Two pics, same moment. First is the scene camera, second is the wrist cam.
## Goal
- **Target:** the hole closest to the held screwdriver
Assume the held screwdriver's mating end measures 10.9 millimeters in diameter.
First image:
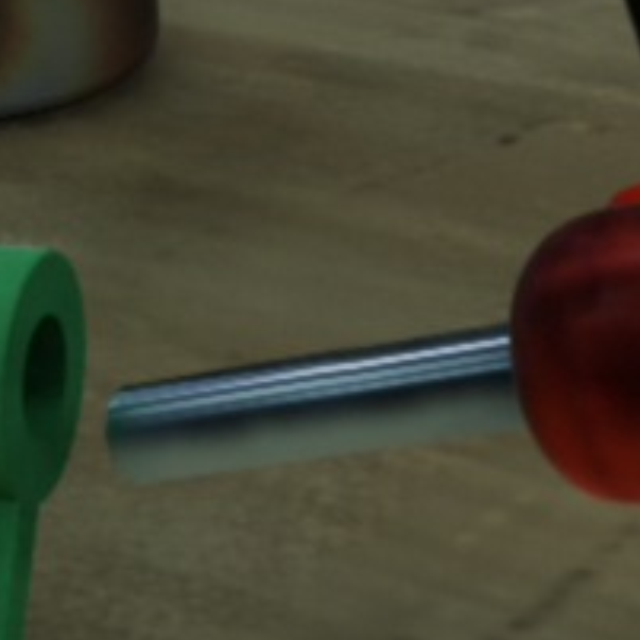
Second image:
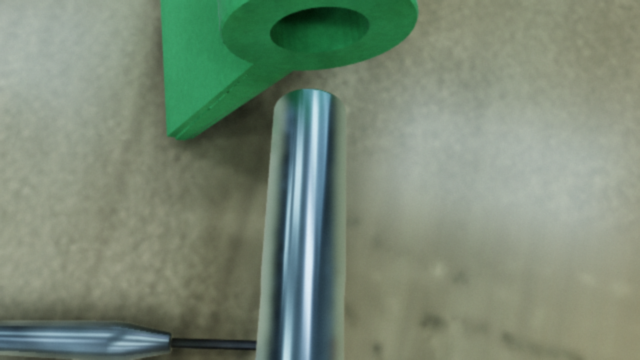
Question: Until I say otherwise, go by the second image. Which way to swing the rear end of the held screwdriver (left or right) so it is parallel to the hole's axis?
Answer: Right
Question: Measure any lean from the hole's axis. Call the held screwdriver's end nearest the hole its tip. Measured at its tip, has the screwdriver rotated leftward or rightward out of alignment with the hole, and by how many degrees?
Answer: Rightward, 6°
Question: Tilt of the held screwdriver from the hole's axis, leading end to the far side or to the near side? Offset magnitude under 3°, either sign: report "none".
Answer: Far side
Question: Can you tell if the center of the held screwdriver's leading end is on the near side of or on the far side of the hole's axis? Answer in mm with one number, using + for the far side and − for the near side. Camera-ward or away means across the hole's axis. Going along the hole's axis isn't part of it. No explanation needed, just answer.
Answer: 4
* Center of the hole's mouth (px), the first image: [44, 378]
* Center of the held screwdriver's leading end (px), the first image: [130, 434]
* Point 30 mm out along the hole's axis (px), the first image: [311, 405]
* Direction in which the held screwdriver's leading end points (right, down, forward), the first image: [-0.79, 0.17, 0.58]
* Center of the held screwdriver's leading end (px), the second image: [310, 110]
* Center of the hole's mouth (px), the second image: [319, 31]
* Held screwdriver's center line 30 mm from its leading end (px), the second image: [303, 299]
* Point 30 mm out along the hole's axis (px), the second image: [341, 234]
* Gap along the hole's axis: 10 mm
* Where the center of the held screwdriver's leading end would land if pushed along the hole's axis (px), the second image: [303, 46]
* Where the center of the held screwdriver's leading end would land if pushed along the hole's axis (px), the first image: [41, 425]
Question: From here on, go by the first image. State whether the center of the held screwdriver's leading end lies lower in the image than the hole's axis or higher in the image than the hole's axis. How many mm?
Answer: Lower, 5 mm
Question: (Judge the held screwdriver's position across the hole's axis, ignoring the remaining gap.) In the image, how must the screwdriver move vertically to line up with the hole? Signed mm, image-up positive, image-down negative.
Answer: +5 mm
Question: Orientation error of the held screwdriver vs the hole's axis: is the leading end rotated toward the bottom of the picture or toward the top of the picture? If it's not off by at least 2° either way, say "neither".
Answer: Down
